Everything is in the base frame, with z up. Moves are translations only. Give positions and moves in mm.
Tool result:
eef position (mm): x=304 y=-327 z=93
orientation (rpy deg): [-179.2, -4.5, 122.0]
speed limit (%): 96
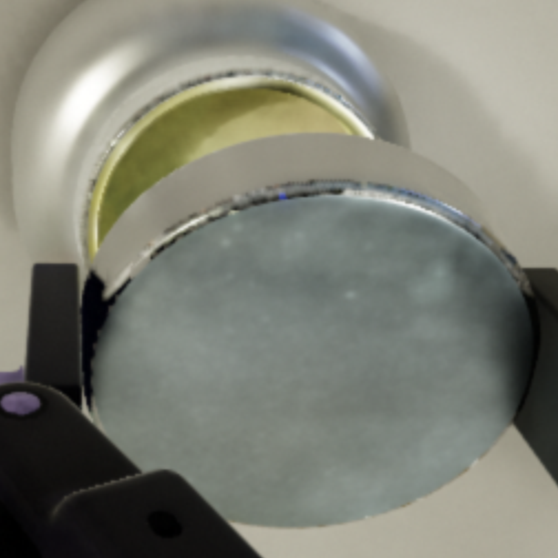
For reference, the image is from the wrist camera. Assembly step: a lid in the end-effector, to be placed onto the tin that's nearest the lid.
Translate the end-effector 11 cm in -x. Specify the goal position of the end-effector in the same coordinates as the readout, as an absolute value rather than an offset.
x=194 y=-327 z=93
